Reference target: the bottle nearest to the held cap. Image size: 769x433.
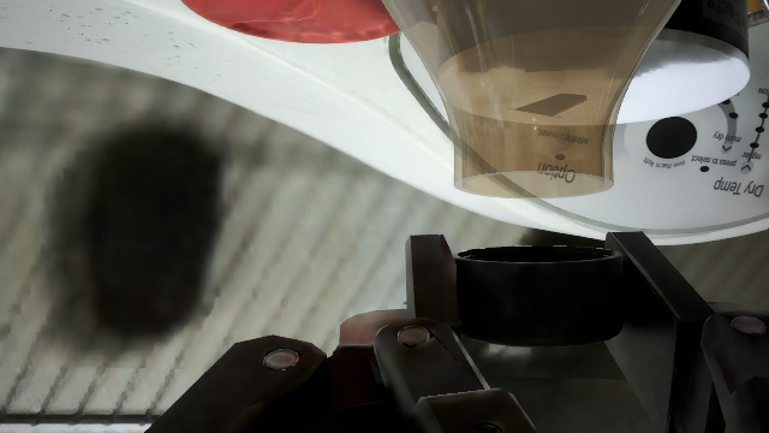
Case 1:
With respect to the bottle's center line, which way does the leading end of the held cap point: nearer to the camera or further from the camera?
Nearer

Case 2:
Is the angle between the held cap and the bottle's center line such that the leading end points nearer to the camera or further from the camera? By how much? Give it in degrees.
12 degrees nearer

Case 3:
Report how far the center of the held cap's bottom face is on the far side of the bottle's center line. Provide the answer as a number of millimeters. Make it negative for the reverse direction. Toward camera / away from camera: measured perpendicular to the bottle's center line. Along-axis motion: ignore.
10.9

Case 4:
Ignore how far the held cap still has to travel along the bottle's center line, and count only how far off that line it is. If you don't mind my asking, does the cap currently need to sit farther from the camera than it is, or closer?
closer

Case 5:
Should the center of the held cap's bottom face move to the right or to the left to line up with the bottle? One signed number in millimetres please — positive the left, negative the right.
0.5

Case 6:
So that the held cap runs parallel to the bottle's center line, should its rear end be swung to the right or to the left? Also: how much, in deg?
2 degrees left

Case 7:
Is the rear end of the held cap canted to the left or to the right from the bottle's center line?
Right

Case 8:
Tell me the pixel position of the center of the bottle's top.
(532, 186)

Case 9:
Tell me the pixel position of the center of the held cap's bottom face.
(535, 253)

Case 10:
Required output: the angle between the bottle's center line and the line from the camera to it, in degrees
80

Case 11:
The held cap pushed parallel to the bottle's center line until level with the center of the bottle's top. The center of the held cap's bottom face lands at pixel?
(535, 197)
